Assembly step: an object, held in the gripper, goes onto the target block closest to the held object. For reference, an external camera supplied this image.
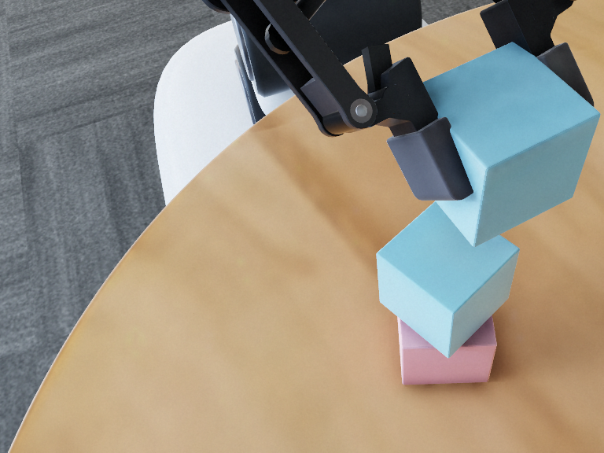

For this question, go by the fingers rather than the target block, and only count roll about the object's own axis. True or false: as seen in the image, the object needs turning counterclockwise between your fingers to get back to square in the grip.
True

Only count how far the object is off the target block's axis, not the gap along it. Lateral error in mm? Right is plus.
9 mm

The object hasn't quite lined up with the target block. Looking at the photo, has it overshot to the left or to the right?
It has overshot to the right.

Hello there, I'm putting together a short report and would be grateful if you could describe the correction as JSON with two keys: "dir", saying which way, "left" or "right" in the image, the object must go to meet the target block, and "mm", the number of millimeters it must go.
{"dir": "left", "mm": 9}

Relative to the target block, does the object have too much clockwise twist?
Yes.

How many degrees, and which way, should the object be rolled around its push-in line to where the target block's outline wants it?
16° counterclockwise.

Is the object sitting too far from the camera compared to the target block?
Yes

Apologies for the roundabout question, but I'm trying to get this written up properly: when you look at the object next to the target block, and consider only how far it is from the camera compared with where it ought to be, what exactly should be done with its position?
Move it closer to the camera

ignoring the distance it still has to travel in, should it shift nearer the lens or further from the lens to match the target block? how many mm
nearer the lens, 3 mm
